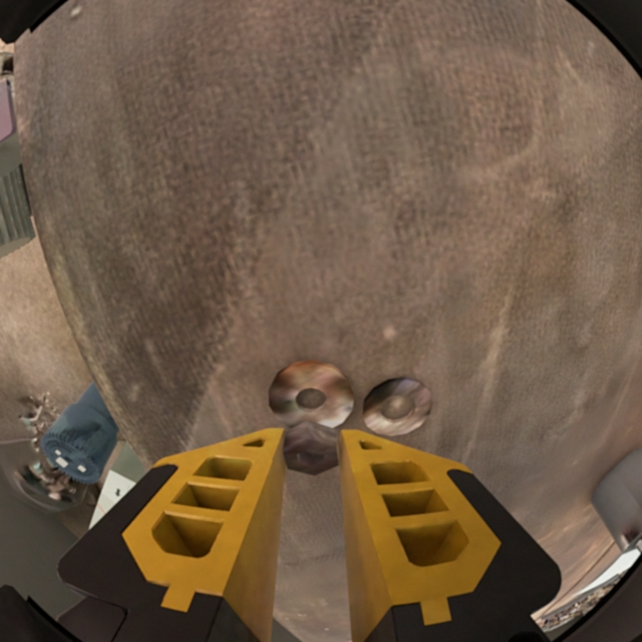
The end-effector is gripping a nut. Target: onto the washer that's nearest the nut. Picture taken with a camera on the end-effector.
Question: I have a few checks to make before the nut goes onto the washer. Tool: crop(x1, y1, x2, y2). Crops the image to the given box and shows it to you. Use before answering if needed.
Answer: crop(240, 330, 400, 490)
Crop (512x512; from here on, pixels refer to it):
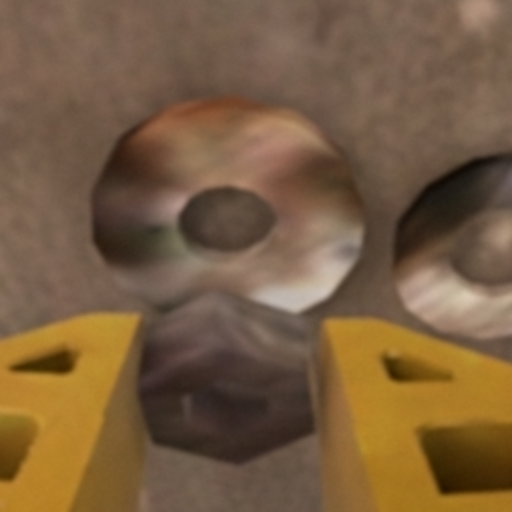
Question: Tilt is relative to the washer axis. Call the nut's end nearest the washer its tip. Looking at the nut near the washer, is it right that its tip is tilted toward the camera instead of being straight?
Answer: Yes
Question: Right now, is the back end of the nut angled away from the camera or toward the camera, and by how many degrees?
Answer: Away from the camera, 5 degrees
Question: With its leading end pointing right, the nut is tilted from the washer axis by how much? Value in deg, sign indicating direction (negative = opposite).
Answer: +1
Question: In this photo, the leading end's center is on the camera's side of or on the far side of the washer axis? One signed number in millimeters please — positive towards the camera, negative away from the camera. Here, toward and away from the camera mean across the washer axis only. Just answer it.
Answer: 0
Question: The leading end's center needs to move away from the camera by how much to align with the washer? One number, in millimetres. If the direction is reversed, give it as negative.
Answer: 0
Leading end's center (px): [228, 353]
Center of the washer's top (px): [227, 226]
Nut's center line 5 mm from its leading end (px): [227, 394]
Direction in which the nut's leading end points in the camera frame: [0.00, -0.47, 0.88]
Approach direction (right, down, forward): [-0.03, -0.39, 0.92]
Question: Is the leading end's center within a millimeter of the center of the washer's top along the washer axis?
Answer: No
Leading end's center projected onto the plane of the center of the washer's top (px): [228, 229]
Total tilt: 5°
